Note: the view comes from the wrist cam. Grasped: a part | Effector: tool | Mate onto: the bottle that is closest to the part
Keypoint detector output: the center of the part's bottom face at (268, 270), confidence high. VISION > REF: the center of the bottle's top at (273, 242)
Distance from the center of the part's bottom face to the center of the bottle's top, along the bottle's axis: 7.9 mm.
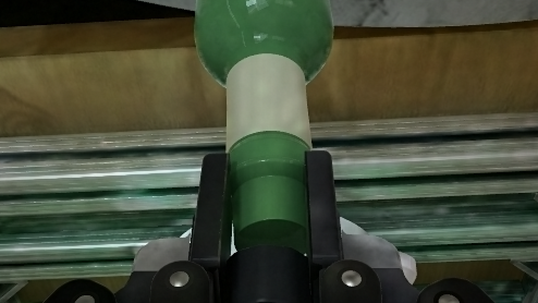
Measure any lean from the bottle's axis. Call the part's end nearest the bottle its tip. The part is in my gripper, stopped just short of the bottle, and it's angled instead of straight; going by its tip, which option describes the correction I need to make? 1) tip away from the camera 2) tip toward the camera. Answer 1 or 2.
2
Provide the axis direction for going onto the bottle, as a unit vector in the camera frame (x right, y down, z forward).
[-0.02, -0.67, 0.74]
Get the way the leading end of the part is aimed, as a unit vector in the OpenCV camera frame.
[0.01, -0.64, 0.77]
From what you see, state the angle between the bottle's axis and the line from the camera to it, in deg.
56°
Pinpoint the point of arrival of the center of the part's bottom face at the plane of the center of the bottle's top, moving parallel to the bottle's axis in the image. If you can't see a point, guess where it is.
(267, 243)
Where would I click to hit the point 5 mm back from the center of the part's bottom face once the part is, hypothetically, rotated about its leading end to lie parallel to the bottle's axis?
(269, 289)
